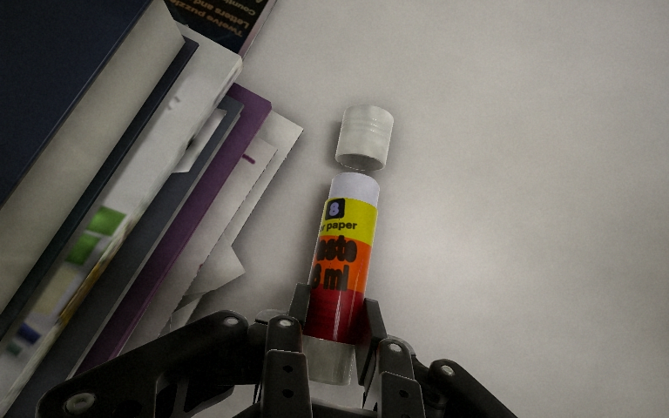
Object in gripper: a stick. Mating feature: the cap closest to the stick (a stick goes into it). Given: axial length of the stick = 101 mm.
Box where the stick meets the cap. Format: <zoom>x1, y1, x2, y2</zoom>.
<zoom>210, 130, 470, 390</zoom>
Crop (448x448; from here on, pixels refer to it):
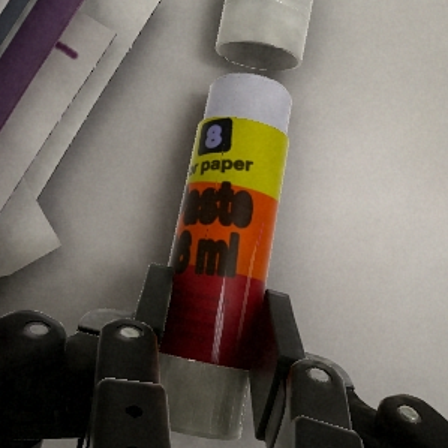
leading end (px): (252, 88)
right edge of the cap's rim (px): (298, 64)
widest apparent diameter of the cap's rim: 82 px
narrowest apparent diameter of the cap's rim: 25 px
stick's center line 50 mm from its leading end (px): (223, 240)
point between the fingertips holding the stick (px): (210, 308)
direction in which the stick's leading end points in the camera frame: [0.19, -0.93, 0.31]
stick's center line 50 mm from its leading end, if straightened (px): (222, 242)
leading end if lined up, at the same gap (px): (251, 90)
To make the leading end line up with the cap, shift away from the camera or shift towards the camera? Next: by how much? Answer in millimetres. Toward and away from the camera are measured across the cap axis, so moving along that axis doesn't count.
away, 2 mm
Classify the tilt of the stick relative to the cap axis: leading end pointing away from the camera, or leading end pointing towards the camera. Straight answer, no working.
away
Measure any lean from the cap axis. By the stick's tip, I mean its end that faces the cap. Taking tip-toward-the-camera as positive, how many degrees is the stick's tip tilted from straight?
-9 degrees
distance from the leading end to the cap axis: 2 mm
